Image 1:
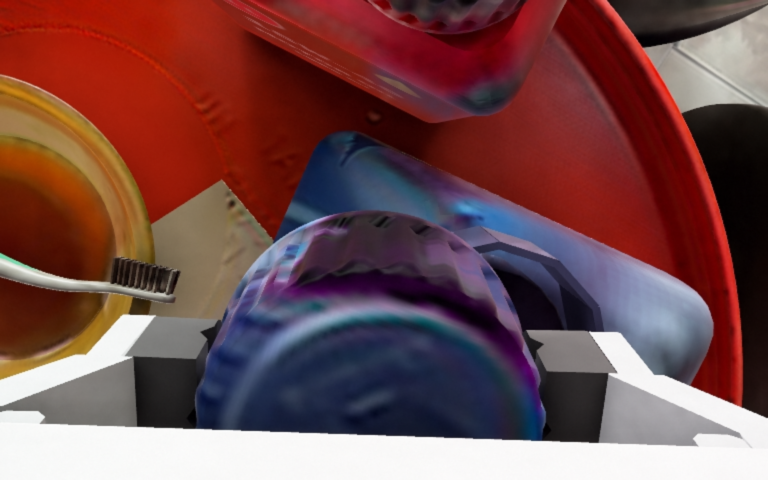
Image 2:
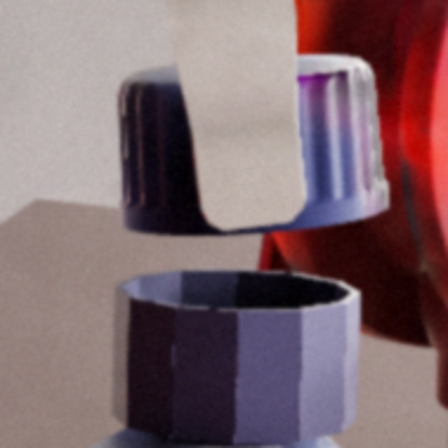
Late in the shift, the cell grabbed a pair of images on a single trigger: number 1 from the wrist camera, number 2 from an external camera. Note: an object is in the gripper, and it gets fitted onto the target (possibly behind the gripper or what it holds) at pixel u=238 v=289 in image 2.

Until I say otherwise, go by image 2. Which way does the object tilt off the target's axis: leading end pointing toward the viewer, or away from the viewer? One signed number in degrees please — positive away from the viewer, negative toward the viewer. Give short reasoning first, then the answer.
If it were straight, the object would be seen about 82° from end-on
It's seen about 82° from end-on
Its rear end leans 82 - 82 = 0°
=> 0
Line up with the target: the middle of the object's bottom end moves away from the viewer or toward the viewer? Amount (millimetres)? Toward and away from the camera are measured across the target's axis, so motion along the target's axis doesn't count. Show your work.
Image 2: leading end at x=255, y=213, target at x=238, y=289
Image 1: leading end at x=371, y=356, target at x=491, y=360
Let g be the gap along the axis, d the offset away from image 2's camera, and s the offset to the right in image 2
s ≈ 2.7 mm
In image 2 it looks 13.7 mm out along the axis: 0.99 g + 0.17 d = 13.7
In image 1 it looks -16.7 mm across the axis (right is positive): -0.84 d + 0.54 s = -16.7
Solving: g = 10.1 mm, d = 21.6 mm
=> toward, 21.6 mm
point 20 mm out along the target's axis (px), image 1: x=513, y=401
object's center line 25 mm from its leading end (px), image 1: x=370, y=432
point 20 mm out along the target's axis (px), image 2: x=241, y=175
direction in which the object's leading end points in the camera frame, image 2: [0.06, 0.98, 0.16]
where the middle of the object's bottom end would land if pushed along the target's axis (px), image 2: x=253, y=269
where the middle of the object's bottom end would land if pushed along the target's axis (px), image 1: x=370, y=339
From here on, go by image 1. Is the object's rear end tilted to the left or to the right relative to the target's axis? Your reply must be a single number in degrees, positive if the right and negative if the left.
-2
